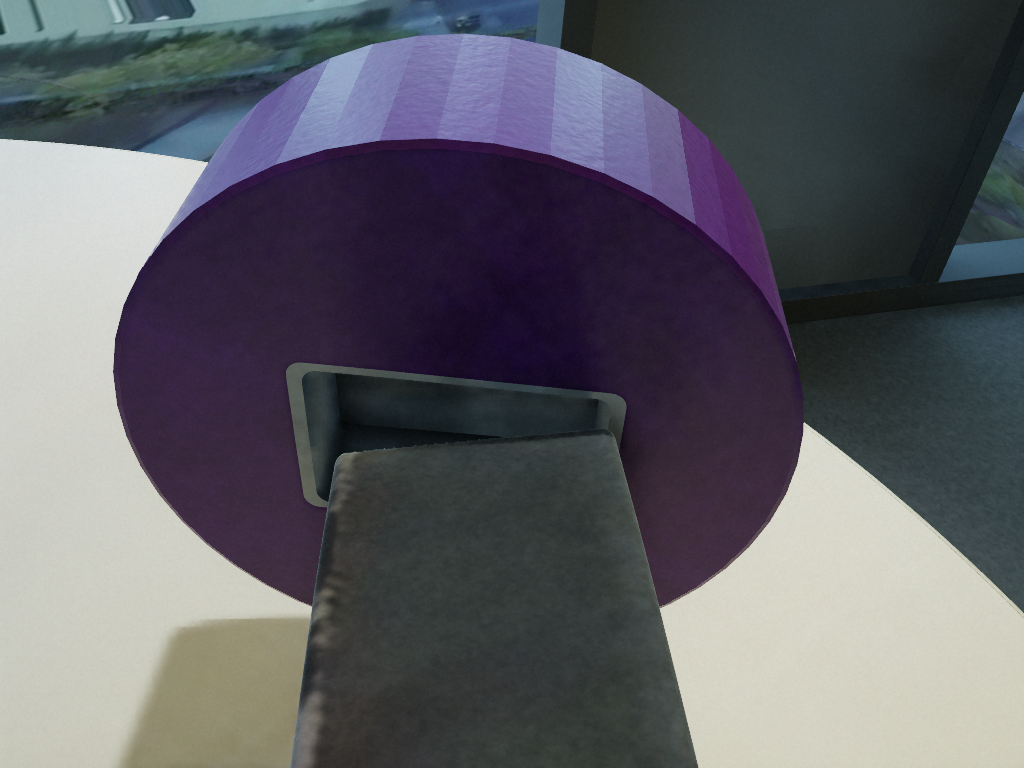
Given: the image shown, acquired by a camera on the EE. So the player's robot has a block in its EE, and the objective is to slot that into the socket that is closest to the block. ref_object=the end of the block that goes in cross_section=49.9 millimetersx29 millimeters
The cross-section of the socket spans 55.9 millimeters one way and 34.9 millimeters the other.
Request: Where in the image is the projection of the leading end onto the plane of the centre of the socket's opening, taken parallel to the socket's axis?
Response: (485, 460)
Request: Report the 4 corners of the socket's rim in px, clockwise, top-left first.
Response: (300, 369), (615, 397), (591, 525), (316, 501)
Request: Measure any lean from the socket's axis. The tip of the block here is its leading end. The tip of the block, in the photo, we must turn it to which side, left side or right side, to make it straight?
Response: right
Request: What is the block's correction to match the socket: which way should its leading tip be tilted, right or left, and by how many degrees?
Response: Right, 6 degrees
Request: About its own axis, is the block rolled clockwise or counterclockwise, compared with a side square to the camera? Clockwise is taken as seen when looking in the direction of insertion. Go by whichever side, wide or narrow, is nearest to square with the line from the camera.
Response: Counterclockwise
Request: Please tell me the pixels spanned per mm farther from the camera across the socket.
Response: 3.7
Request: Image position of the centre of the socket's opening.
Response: (455, 452)
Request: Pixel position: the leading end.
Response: (482, 492)
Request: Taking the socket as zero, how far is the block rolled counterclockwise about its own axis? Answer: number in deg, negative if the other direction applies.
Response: +9
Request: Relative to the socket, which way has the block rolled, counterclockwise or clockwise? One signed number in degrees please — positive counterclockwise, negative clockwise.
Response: +9
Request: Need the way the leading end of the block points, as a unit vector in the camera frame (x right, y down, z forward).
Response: [-0.06, -0.57, 0.82]
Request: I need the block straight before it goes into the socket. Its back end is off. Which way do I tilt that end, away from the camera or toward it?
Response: Away from the camera.
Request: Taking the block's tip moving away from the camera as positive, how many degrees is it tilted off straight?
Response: 7°
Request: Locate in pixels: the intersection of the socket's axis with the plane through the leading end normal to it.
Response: (450, 483)
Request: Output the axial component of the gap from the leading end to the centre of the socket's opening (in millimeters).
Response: 8.1
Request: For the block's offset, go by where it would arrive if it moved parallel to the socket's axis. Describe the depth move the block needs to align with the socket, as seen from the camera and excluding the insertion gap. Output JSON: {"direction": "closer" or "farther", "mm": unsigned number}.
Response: {"direction": "closer", "mm": 1.2}
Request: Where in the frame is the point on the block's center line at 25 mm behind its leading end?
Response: (487, 595)
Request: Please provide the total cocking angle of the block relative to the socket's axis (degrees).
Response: 9
